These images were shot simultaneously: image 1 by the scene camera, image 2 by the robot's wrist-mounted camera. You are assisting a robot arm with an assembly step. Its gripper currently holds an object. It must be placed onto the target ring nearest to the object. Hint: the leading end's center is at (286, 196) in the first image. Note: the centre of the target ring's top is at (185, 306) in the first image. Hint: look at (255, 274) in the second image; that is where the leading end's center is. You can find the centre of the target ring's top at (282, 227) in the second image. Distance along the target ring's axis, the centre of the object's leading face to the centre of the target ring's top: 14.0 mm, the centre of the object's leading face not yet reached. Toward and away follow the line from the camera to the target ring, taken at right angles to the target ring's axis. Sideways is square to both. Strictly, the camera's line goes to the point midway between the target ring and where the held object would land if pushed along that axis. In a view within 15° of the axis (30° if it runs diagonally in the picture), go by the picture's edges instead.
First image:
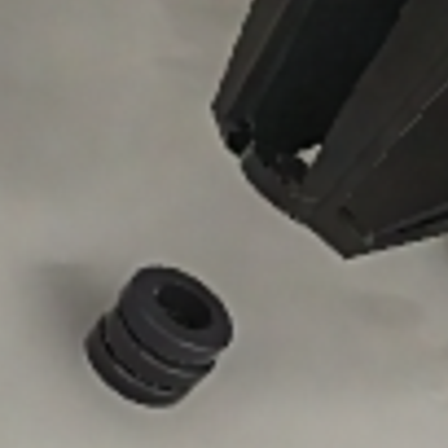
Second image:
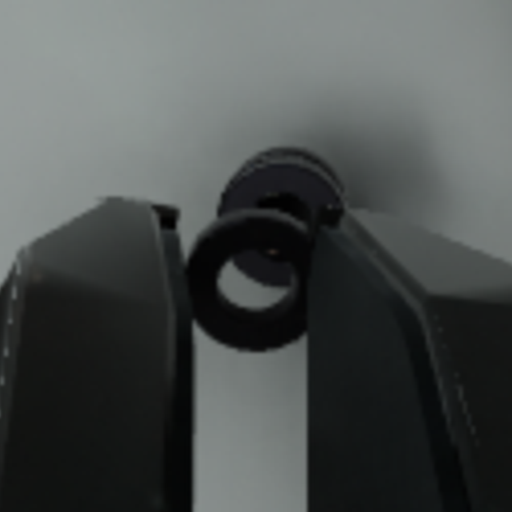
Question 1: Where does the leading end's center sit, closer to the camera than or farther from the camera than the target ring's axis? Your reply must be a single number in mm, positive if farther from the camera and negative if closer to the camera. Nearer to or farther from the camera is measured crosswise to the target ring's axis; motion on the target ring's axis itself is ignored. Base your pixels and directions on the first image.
-0.4
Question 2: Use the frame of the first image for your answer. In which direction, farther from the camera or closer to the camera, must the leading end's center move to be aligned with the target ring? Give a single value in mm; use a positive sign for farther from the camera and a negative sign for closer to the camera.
0.4
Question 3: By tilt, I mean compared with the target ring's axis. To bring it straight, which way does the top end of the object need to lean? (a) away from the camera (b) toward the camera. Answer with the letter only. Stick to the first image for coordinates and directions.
b
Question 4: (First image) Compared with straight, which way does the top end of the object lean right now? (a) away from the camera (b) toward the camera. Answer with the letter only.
a
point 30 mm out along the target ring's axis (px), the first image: (413, 60)
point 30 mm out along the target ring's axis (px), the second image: (224, 352)
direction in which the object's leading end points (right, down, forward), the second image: [0.05, -0.35, 0.94]
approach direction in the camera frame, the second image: [0.22, -0.23, 0.95]
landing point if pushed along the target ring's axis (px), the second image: (278, 224)
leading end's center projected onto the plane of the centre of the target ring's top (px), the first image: (183, 307)
